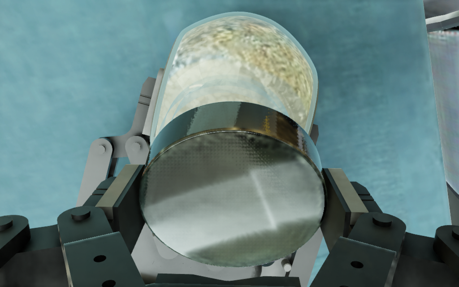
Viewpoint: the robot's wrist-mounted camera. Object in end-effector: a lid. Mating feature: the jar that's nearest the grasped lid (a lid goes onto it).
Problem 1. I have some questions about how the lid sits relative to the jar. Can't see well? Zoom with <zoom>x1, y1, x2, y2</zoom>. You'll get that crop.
<zoom>110, 7, 390, 287</zoom>
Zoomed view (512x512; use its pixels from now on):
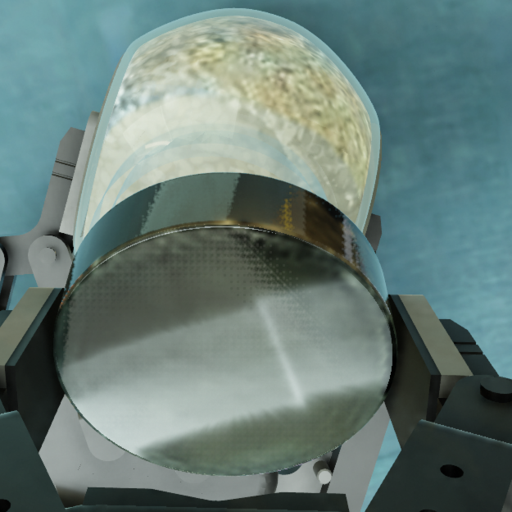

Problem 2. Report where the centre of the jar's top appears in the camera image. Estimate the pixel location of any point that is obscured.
(211, 266)

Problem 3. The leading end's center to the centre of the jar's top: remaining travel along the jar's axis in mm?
24 mm

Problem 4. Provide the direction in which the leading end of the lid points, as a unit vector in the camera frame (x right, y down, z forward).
[0.03, -0.58, 0.81]

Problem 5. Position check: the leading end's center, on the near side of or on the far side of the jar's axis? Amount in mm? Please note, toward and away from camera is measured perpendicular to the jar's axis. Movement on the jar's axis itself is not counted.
3 mm to the near side

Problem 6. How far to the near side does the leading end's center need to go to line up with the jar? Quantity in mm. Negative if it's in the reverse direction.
-3

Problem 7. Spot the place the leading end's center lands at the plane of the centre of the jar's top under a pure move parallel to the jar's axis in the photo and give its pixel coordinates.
(229, 258)

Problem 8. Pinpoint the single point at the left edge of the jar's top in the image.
(84, 252)

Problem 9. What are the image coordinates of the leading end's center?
(225, 308)

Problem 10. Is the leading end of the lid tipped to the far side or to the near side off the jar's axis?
Near side

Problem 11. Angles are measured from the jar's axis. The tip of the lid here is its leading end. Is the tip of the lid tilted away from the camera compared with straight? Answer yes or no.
no

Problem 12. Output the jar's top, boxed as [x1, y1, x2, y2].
[85, 143, 339, 373]

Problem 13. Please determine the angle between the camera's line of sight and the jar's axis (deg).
26.1
